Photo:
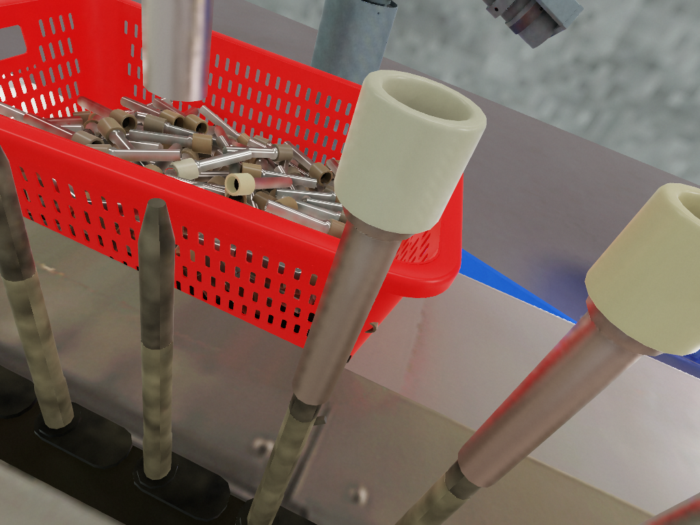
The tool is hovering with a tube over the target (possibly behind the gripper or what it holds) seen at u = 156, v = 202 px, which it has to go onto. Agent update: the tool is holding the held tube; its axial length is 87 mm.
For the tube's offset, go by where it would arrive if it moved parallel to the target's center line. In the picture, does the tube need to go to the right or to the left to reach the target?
It needs to go to the left.
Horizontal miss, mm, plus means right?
3.7 mm
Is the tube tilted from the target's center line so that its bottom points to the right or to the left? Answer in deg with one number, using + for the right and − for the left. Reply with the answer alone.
0
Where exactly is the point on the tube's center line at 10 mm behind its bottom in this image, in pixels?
(177, 35)
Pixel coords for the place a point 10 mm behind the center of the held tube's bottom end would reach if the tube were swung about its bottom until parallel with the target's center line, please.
(177, 36)
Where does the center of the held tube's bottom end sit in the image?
(176, 88)
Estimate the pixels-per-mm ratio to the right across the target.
4.6
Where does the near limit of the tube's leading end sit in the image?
(176, 101)
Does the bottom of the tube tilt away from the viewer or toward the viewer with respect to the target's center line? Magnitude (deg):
1° toward
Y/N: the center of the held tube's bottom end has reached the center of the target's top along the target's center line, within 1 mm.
no
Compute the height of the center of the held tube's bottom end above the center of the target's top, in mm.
28.9
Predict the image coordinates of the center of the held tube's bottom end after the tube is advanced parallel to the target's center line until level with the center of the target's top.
(173, 205)
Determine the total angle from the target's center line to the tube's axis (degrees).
1
